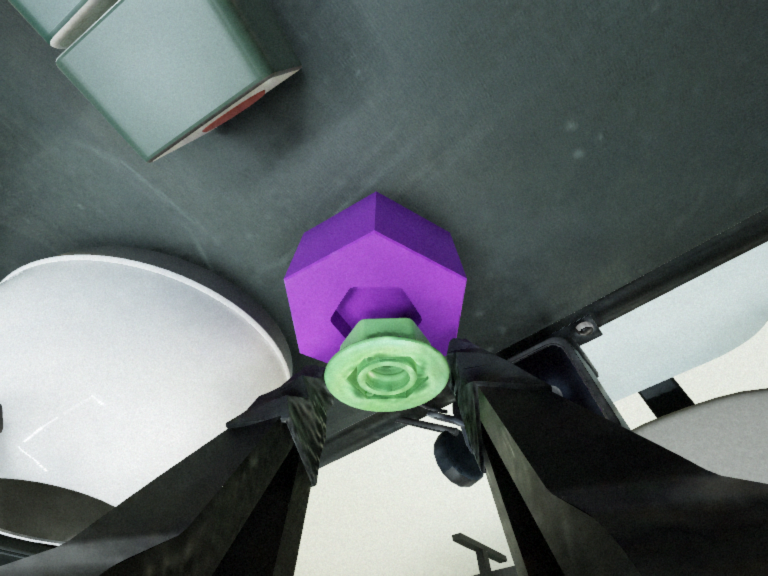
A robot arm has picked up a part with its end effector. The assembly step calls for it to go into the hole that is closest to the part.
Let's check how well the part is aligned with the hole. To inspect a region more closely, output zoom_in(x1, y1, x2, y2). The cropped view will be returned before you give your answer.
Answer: zoom_in(260, 180, 490, 410)
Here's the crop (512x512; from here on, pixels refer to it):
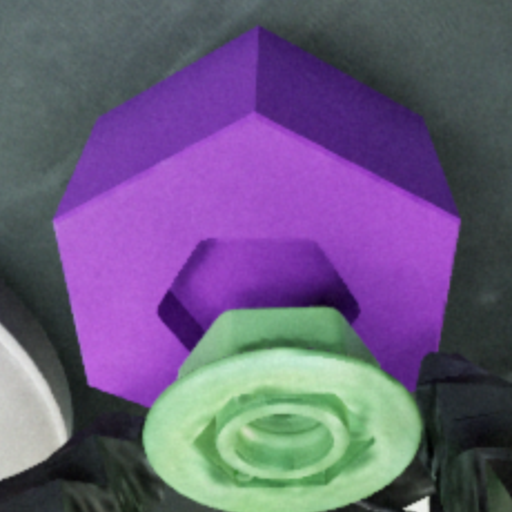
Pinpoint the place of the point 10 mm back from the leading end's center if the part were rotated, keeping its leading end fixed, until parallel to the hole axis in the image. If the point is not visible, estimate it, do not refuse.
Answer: (279, 423)
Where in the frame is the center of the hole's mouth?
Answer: (258, 311)
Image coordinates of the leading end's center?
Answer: (279, 366)
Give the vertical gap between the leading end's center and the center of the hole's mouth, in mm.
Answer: 10 mm
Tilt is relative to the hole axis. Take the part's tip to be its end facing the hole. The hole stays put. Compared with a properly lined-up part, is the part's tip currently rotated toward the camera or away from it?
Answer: The tip is rotated 5° toward the camera.
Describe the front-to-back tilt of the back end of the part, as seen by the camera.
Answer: Leaning away from the camera
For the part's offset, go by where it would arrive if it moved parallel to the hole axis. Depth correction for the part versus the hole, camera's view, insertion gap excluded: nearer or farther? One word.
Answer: nearer
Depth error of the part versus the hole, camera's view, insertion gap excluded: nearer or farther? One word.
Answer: farther
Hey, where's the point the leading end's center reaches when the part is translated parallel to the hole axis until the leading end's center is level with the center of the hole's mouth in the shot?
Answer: (279, 315)
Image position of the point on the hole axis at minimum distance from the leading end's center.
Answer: (257, 361)
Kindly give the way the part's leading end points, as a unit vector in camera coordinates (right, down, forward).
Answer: [-0.04, -0.66, 0.75]
